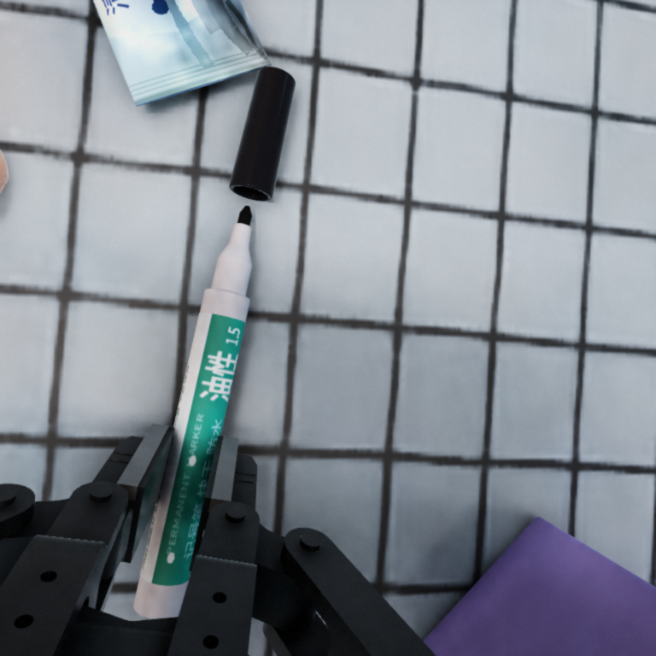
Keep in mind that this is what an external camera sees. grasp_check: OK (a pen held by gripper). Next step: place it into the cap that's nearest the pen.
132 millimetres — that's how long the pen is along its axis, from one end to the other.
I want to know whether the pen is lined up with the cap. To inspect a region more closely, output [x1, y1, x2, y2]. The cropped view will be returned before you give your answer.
[200, 150, 330, 280]
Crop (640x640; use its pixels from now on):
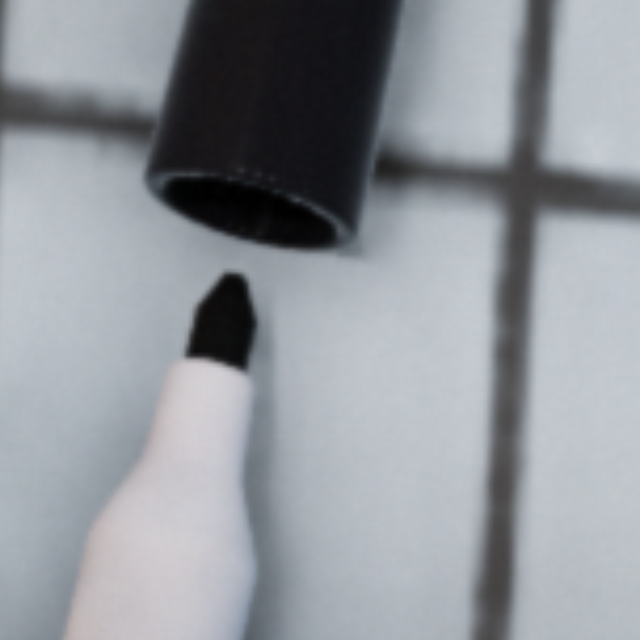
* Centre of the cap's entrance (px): (250, 213)
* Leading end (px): (235, 276)
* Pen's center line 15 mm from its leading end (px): (189, 481)
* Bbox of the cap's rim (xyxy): [165, 177, 335, 246]
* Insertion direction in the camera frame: [0.21, -0.98, 0.06]
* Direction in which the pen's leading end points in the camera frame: [0.19, -0.97, 0.13]
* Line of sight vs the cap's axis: 74 degrees
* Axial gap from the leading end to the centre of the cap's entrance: 3.8 mm
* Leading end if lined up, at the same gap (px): (238, 266)
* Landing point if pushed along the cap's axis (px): (247, 223)
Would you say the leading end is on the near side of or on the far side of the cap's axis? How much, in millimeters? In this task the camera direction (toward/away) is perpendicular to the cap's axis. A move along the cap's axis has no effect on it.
2.8 mm to the far side
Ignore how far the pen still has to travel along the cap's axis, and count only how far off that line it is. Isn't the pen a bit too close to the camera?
No
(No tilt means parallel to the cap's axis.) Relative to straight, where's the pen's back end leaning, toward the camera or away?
It's leaning toward the camera.
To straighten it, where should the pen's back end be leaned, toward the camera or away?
It should be leaned away from the camera.
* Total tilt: 4 degrees
